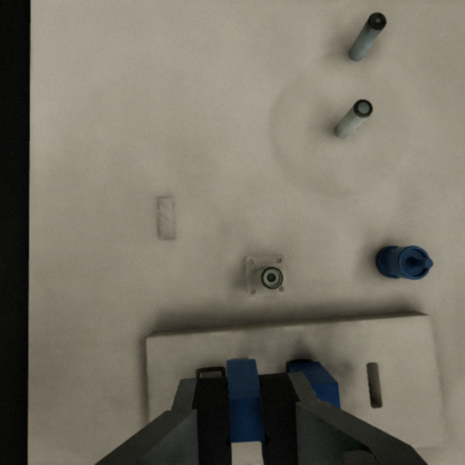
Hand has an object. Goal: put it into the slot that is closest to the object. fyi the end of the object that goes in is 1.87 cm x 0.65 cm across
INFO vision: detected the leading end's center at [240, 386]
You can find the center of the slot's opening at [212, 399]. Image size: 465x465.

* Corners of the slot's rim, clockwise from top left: [199, 372], [221, 370], [224, 426], [202, 428]
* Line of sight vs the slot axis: 27 degrees
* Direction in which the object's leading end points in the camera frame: [-0.02, 0.25, 0.97]
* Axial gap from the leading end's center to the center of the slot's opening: 9.8 mm
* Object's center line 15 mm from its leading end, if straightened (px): [244, 411]
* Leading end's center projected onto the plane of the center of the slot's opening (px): [239, 374]
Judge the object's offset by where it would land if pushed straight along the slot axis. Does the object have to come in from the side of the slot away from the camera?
No
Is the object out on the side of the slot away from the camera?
No
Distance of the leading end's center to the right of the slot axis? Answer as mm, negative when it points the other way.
10.8
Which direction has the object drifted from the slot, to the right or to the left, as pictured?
It has drifted to the right.
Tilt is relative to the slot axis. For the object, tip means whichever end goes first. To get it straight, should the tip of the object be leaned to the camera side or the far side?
Lean it 9° to the camera side.
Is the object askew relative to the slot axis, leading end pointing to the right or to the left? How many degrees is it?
1 degree right
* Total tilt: 9 degrees
